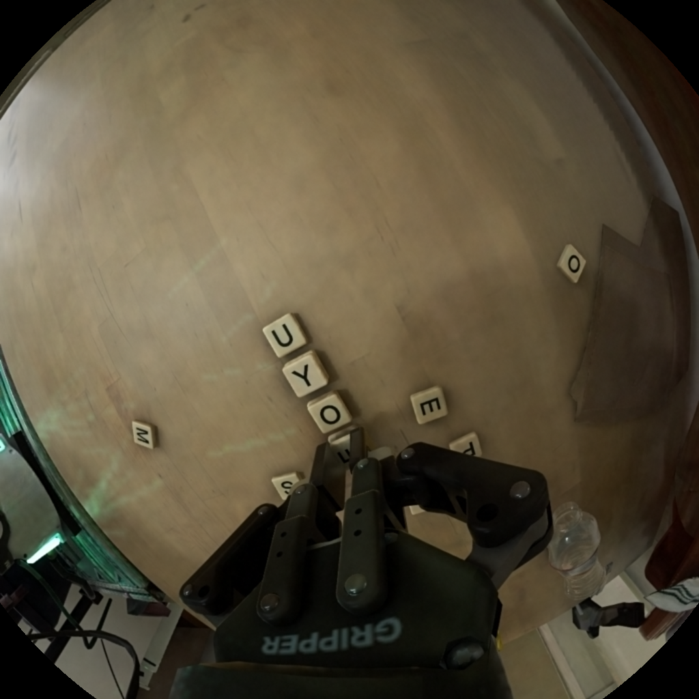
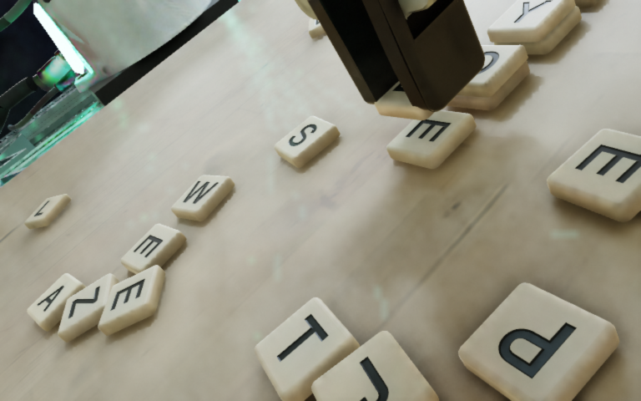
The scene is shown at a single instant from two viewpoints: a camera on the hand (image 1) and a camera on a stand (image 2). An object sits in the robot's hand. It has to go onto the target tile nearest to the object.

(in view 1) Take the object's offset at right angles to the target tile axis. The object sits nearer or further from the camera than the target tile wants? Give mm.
Nearer, 3.1 mm.
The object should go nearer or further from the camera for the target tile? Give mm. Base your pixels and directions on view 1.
Further, 3.1 mm.
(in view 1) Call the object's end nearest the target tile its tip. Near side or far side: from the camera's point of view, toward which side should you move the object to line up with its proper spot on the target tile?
Far side
